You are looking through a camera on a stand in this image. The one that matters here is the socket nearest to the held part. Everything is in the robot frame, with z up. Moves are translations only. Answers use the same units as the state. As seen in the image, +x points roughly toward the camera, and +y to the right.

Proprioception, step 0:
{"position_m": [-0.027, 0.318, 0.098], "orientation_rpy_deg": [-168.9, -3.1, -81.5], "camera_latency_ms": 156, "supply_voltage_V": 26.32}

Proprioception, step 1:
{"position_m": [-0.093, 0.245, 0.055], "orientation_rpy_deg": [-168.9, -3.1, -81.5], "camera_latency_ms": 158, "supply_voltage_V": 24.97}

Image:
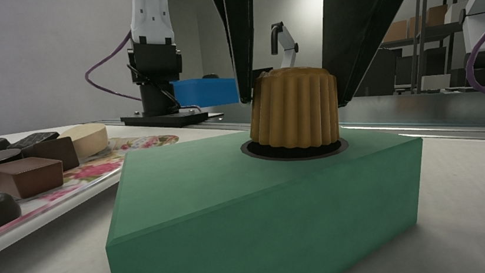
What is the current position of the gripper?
[-0.093, 0.245, 0.055]
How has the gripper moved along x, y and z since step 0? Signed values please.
[-0.066, -0.073, -0.043]
